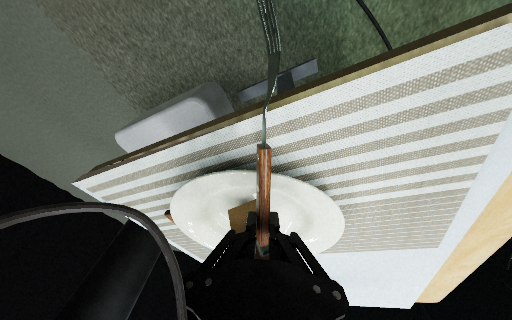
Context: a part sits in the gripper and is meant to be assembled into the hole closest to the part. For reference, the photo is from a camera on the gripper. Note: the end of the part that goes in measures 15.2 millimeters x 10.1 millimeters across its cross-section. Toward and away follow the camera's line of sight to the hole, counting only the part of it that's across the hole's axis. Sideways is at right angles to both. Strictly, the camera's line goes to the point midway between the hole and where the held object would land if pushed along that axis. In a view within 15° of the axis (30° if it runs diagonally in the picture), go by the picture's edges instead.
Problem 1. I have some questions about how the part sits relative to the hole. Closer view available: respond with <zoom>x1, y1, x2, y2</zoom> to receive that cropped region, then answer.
<zoom>190, 170, 290, 270</zoom>
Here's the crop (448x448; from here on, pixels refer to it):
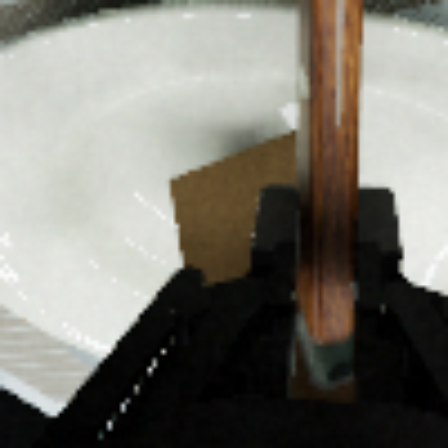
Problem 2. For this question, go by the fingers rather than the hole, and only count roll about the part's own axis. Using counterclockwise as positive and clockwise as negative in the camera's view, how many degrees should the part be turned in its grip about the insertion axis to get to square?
-16°
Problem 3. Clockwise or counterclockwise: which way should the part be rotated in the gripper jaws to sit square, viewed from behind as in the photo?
Clockwise
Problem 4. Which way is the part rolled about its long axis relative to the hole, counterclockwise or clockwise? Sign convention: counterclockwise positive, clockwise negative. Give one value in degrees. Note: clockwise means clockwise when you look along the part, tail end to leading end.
-1
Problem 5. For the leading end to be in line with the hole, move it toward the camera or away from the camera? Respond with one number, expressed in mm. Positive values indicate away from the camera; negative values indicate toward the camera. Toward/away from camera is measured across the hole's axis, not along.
-2.5
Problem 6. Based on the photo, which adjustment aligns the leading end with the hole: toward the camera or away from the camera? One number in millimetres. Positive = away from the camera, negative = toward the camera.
-2.5
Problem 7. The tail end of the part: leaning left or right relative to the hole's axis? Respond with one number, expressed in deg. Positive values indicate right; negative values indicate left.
18
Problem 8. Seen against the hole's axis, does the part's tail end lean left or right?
Right
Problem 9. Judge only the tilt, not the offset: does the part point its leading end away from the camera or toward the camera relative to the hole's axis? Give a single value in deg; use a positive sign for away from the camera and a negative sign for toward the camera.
-9
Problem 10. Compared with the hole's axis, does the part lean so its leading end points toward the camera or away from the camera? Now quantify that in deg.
Toward, 9°
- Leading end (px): [324, 320]
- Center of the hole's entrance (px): [330, 341]
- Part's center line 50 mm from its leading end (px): [328, 137]
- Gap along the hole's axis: 4.1 mm
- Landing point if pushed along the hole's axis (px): [328, 328]
